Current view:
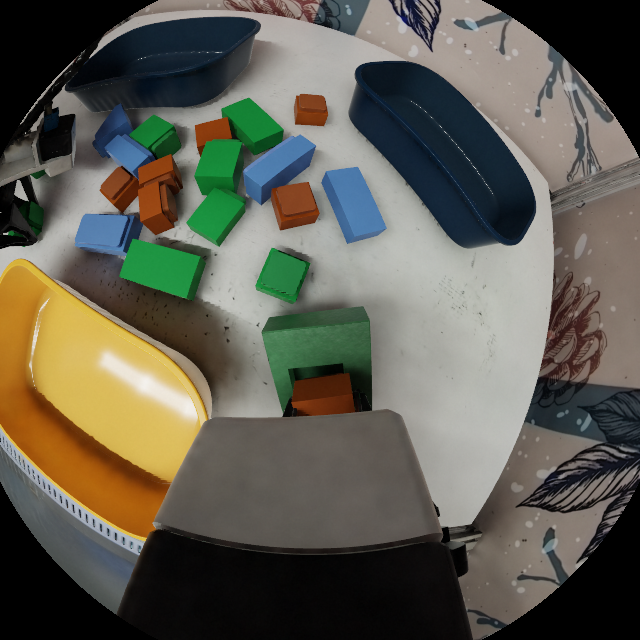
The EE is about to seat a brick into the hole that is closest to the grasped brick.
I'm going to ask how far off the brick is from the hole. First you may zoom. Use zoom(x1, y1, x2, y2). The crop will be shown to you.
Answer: zoom(250, 300, 390, 440)
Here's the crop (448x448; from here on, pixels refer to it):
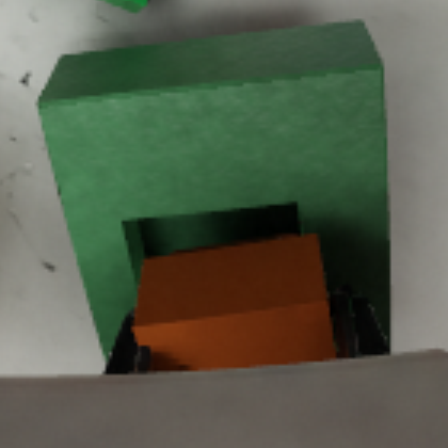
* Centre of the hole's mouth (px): (221, 282)

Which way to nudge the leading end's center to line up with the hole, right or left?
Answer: Left

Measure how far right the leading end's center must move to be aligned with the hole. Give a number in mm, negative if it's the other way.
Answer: -4.5
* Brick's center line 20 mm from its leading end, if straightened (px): (246, 365)
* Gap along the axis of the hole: 3.6 mm

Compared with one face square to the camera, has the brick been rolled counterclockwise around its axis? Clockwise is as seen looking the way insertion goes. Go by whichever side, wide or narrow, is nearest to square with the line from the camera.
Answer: Yes

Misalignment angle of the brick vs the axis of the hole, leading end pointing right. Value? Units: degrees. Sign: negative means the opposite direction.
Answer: 1
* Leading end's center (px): (244, 294)
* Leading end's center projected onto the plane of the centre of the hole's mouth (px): (243, 283)

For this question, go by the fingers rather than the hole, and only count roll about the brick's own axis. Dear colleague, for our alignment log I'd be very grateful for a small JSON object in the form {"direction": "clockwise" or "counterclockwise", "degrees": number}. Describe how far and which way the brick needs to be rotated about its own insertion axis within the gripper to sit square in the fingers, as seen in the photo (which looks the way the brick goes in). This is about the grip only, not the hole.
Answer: {"direction": "clockwise", "degrees": 5}

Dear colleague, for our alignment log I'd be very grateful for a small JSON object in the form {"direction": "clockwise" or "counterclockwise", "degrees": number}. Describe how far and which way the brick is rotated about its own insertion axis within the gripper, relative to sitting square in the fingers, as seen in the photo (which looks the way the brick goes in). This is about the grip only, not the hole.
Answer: {"direction": "counterclockwise", "degrees": 5}
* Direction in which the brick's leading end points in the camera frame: [0.01, -0.39, 0.92]

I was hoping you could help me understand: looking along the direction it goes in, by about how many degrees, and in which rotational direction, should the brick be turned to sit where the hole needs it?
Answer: 4° clockwise
